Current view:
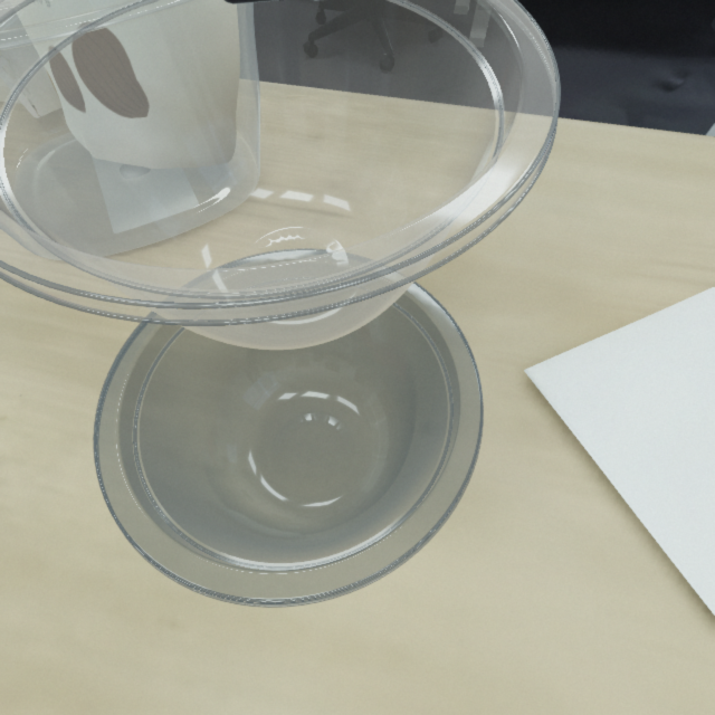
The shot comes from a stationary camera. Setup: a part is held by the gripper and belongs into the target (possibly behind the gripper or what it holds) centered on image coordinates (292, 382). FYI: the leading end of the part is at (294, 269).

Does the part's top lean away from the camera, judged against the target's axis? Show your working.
If it were straight, the part would be seen about 45° from end-on
It's seen about 39° from end-on
Its top leans 45 - 39 = 6° toward the camera, so its lower end points away from the camera
So: No
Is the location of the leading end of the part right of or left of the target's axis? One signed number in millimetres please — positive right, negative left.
7.5
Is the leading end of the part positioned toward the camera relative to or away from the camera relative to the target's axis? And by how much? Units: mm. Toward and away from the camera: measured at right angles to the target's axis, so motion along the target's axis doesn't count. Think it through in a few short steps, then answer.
Lower end at (294, 269), target at (292, 382)
Gap along the axis ≈ 8.5 mm
Pushed straight in, it lands at (298, 289)
Its miss has a component of 88.1 px away from the camera
Scale that way ≈ 2.94 px/mm
Offset = 88.1 / 2.94 = 30.0 mm
So: 30.0 mm away
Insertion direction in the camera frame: [0.01, 0.53, 0.85]
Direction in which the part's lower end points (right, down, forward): [0.00, 0.44, 0.90]
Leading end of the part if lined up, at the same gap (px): (286, 365)
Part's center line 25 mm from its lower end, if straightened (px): (278, 189)
